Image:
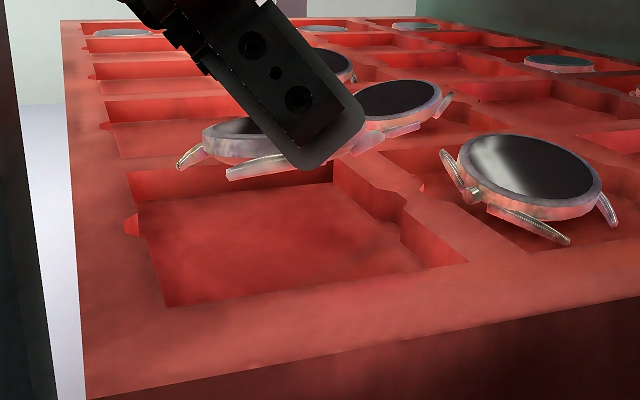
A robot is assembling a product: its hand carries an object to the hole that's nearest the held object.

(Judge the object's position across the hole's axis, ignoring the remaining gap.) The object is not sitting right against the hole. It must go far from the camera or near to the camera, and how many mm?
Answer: Near to the camera, by 6.5 mm.

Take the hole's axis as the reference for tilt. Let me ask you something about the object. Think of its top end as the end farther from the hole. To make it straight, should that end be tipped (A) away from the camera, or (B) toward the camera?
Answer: B

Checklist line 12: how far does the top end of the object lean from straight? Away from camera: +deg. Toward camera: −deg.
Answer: 6°

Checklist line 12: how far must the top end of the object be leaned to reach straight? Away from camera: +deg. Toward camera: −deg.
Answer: -6°

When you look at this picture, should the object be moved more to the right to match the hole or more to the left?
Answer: left

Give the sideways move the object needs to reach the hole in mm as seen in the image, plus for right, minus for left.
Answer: -4.0 mm

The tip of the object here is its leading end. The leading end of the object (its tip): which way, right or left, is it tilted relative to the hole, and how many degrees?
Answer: Right, 5°
